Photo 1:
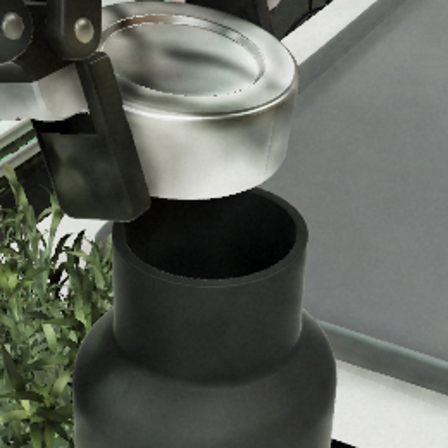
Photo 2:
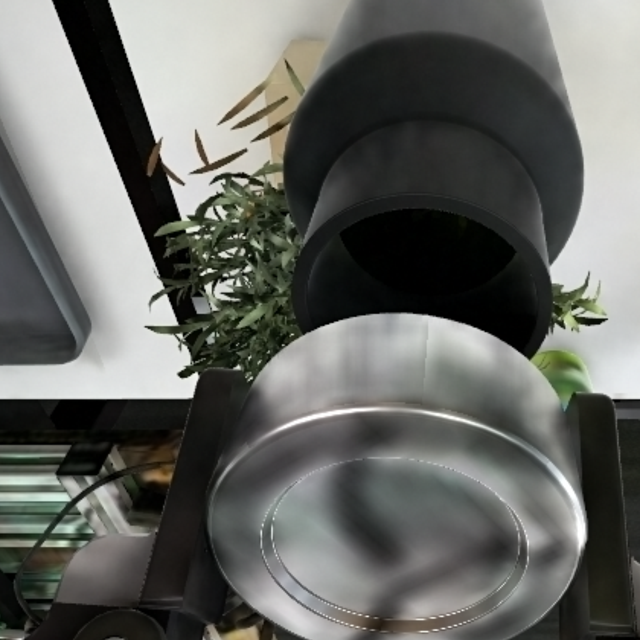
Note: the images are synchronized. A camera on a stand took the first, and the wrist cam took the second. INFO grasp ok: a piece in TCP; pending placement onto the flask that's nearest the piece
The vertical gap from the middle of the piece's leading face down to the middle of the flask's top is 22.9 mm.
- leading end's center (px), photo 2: (405, 450)
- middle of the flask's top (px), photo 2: (421, 311)
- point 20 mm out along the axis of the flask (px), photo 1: (213, 160)
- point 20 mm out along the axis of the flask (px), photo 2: (414, 386)
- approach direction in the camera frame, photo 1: [-0.11, 0.86, 0.49]
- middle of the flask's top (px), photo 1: (211, 228)
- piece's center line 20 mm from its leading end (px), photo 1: (181, 62)
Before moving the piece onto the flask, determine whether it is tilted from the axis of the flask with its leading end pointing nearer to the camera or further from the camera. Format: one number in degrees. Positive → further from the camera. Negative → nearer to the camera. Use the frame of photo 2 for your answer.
7
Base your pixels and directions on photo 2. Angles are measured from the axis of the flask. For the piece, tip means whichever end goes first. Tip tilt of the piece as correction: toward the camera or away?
As correction, the tip should be tilted 7° toward the camera.
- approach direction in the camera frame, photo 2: [0.03, -0.66, 0.75]
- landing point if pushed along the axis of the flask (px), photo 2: (414, 361)
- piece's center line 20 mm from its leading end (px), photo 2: (396, 541)
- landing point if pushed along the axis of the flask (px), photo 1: (171, 210)
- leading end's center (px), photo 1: (172, 132)
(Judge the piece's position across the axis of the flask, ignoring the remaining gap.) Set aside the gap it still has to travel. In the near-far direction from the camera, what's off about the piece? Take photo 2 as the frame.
It's too far from the camera.
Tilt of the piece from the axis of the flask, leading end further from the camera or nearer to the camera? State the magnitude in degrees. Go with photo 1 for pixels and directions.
further, 4°
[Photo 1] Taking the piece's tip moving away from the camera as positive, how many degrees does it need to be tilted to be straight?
-4°
